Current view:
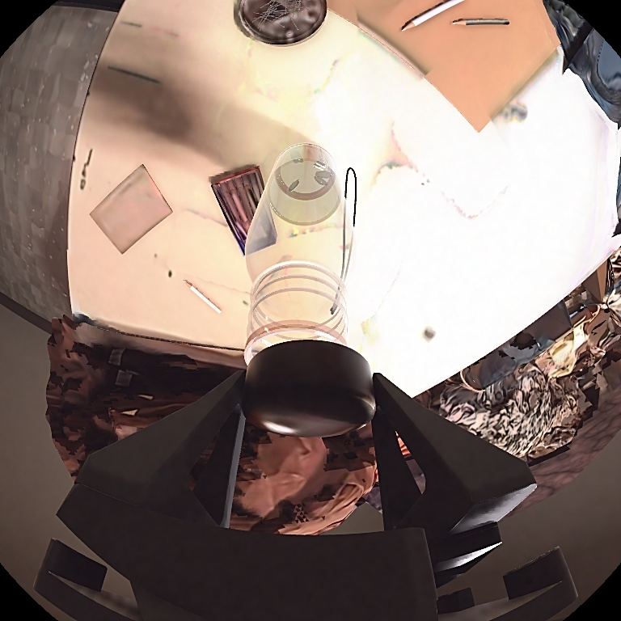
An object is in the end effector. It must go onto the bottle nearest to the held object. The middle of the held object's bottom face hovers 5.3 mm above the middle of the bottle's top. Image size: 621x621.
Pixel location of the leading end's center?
(309, 376)
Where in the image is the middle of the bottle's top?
(296, 362)
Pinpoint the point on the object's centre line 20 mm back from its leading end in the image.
(308, 418)
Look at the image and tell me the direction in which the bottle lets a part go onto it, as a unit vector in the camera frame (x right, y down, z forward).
[0.00, -0.72, 0.69]
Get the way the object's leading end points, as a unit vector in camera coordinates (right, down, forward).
[0.01, -0.73, 0.69]
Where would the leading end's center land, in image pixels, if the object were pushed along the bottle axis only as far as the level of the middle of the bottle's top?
(309, 365)
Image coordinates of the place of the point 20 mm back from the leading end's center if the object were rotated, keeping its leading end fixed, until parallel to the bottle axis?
(308, 418)
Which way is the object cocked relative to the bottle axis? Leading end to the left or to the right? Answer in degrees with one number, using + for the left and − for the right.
-0.6
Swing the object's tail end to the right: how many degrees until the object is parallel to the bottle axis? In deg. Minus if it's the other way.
0.6
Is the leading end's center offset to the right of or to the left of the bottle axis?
Right
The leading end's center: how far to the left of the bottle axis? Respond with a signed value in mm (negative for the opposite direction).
-6
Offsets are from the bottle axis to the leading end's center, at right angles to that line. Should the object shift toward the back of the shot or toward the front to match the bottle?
Toward the front
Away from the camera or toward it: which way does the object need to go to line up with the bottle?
toward
